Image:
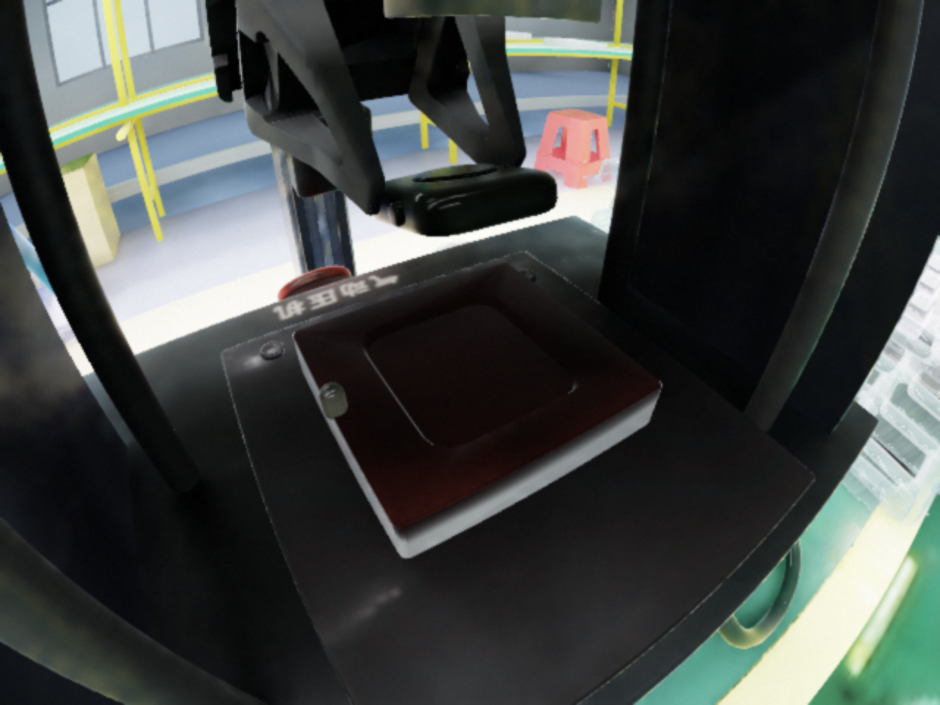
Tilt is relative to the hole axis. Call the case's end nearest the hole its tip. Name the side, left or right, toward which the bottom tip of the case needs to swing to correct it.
left
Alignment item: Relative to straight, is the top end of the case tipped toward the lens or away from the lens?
The top end is tipped 12° away from the lens.
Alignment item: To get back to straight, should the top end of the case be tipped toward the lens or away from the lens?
The top end should be tipped 12° toward the lens.
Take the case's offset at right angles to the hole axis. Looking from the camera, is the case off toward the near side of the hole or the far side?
Far side
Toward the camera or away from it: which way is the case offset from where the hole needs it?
Away
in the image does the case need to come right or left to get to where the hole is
right
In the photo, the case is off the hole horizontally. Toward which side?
The left side
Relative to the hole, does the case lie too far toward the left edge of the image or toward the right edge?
It lies too far toward the left edge.
